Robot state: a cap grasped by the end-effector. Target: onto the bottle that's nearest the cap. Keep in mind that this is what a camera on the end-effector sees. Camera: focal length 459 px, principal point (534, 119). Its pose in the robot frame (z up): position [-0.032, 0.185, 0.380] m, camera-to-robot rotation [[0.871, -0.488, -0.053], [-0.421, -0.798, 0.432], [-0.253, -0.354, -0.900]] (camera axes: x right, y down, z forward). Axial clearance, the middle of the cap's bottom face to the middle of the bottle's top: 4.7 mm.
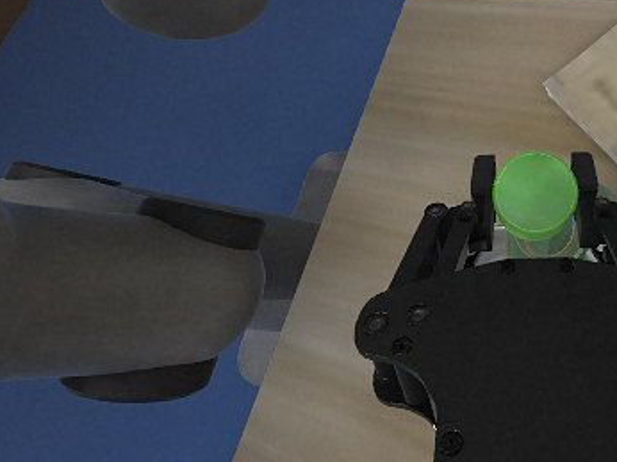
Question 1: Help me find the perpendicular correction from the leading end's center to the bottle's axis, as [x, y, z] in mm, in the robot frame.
[-1.5, -9.5, 0.0]
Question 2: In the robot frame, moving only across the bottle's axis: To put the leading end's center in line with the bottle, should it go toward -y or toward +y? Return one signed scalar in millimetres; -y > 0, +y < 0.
9.5
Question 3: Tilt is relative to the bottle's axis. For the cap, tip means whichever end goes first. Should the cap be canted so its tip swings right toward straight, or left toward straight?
Right
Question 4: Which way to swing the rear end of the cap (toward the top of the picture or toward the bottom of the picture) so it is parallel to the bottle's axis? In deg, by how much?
up, 1 deg
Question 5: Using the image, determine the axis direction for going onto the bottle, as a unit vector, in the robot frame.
[0.00, 0.00, -1.00]
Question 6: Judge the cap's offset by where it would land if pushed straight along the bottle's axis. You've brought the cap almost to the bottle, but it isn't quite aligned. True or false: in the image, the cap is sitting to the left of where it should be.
True
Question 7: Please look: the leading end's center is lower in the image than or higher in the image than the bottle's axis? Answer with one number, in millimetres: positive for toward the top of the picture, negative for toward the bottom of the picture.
9.2
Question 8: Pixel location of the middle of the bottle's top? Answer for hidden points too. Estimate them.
(544, 226)
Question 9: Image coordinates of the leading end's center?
(534, 200)
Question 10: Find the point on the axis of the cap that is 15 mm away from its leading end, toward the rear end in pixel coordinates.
(534, 192)
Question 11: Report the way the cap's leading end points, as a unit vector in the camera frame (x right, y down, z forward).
[0.00, 0.35, 0.94]
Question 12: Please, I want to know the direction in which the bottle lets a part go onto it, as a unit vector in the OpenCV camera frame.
[0.25, 0.35, 0.90]
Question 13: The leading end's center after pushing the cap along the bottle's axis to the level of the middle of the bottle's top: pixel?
(537, 202)
